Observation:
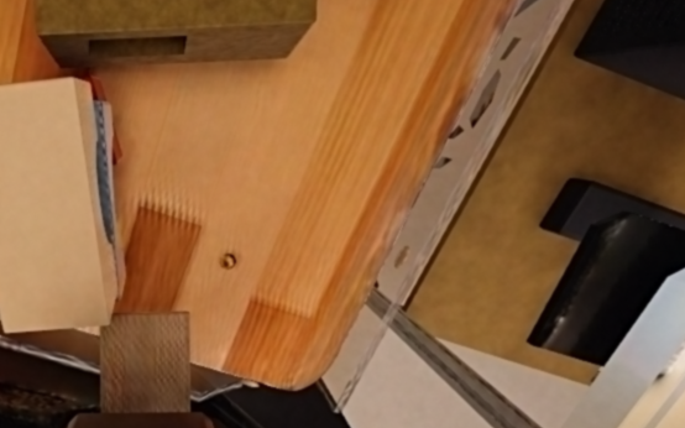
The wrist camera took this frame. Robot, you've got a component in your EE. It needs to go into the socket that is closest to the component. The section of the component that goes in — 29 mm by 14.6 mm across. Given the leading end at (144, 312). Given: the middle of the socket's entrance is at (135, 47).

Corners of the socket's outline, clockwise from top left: (81, 40), (186, 35), (184, 54), (89, 58)
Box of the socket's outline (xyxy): [81, 35, 186, 58]
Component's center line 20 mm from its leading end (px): (145, 371)
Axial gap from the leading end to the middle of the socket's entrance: 83 mm
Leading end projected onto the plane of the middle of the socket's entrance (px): (134, 40)
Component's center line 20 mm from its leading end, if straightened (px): (147, 369)
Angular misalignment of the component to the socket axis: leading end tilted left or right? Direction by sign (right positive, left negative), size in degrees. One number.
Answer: 1
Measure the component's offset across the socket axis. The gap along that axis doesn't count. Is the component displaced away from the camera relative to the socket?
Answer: No
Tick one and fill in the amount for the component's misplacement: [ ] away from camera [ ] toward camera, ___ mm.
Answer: Toward camera, 7 mm
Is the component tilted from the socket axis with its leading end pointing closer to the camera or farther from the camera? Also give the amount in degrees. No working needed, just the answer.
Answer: 9° farther
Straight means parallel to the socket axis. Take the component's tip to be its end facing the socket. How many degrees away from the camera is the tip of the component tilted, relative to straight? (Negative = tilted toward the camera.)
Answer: 9°
